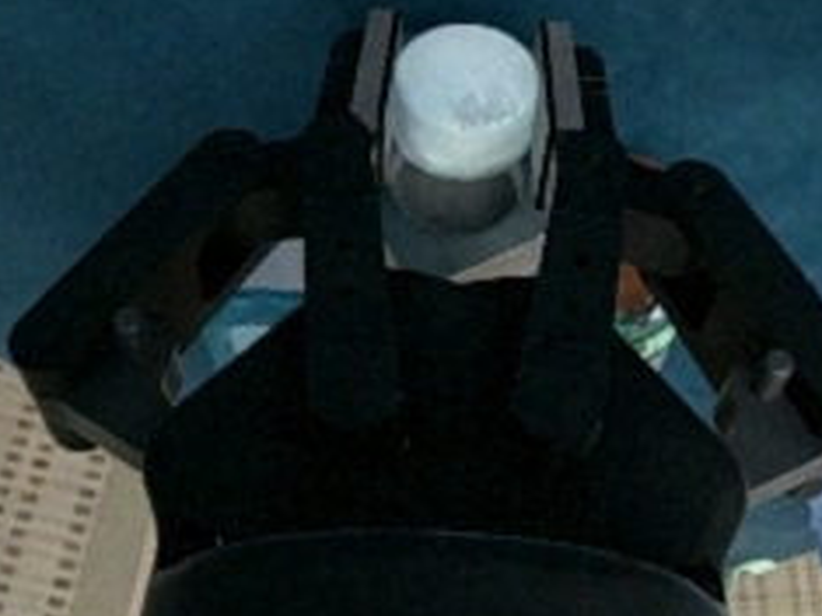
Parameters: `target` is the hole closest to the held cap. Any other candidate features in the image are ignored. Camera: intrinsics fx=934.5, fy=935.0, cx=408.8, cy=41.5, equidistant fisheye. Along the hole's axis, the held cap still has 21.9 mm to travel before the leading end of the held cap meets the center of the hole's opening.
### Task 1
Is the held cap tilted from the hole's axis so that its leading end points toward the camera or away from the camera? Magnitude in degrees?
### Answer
4° toward

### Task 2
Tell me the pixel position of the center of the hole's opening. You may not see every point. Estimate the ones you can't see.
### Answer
(456, 176)

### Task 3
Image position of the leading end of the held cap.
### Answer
(462, 124)

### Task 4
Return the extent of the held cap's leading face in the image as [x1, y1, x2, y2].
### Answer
[392, 72, 532, 180]

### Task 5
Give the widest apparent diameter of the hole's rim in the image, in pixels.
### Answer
133

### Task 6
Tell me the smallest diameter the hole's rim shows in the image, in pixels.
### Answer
112

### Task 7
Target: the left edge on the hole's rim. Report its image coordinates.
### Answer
(390, 168)

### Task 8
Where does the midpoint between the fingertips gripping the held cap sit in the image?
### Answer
(466, 67)

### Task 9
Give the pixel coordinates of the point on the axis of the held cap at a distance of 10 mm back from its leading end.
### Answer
(464, 93)

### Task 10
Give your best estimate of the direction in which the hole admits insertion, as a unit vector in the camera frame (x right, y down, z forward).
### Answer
[-0.02, 0.64, 0.77]

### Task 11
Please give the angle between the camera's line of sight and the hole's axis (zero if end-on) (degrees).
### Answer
32

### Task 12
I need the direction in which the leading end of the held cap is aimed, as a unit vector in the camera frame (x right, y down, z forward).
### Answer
[-0.01, 0.70, 0.71]

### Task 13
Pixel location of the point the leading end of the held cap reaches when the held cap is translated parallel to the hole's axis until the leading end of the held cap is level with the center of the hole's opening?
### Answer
(456, 177)

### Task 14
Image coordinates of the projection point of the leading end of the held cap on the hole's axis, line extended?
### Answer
(462, 123)
